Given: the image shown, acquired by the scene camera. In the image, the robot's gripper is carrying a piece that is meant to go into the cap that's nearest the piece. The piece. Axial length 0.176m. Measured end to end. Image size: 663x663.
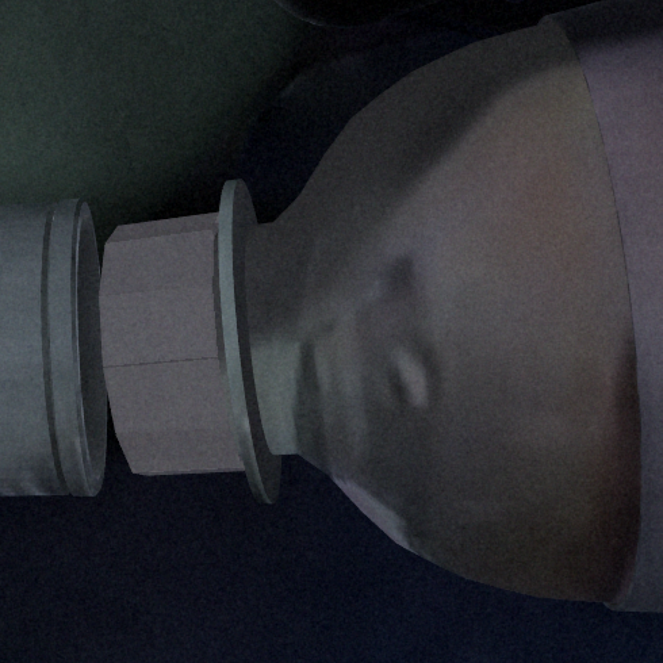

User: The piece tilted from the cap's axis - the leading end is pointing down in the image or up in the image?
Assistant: down
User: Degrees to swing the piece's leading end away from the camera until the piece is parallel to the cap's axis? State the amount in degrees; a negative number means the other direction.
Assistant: -9
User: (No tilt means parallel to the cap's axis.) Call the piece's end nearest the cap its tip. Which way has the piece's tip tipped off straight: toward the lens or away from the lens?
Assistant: Away from the lens, by 9°.
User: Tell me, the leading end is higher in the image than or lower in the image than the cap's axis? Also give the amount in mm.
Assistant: lower, 1.0 mm
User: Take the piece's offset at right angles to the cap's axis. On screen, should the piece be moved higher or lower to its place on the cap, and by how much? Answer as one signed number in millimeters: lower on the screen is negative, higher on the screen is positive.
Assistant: +1.0 mm
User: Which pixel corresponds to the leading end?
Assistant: (132, 351)
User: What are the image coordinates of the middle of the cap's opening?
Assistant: (93, 345)
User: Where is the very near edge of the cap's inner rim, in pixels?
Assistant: (78, 345)
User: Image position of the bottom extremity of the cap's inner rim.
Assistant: (99, 479)
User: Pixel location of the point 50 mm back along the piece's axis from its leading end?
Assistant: (560, 311)
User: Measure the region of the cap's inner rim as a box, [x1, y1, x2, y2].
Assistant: [76, 215, 105, 479]
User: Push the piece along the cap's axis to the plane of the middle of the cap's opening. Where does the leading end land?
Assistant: (94, 352)
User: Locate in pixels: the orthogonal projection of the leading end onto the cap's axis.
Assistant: (131, 343)
